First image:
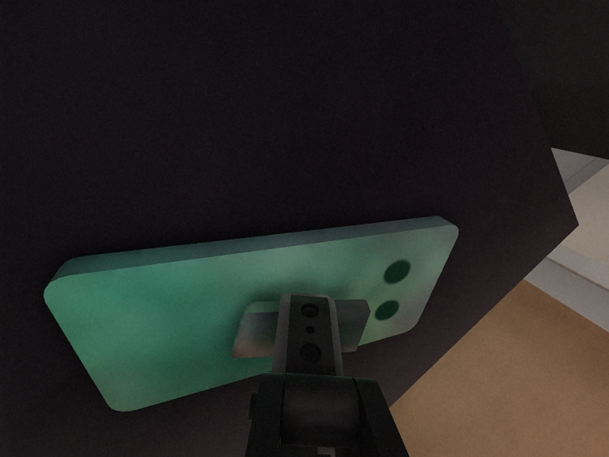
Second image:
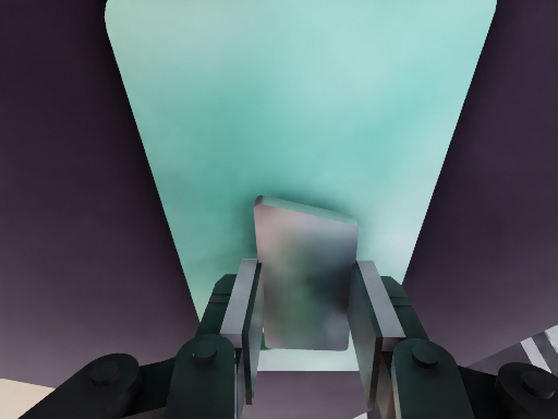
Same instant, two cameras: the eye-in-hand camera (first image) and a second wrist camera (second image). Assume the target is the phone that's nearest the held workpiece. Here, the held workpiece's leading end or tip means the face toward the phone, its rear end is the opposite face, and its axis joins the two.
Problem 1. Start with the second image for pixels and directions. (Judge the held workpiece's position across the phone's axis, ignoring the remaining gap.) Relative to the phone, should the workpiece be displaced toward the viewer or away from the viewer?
Away from the viewer
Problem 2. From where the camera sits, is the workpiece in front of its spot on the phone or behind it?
in front
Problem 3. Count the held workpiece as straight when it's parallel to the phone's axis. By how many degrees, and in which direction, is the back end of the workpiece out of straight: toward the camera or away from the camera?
14°, toward the camera
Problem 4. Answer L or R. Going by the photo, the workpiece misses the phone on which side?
R
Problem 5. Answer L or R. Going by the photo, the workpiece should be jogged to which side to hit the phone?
L
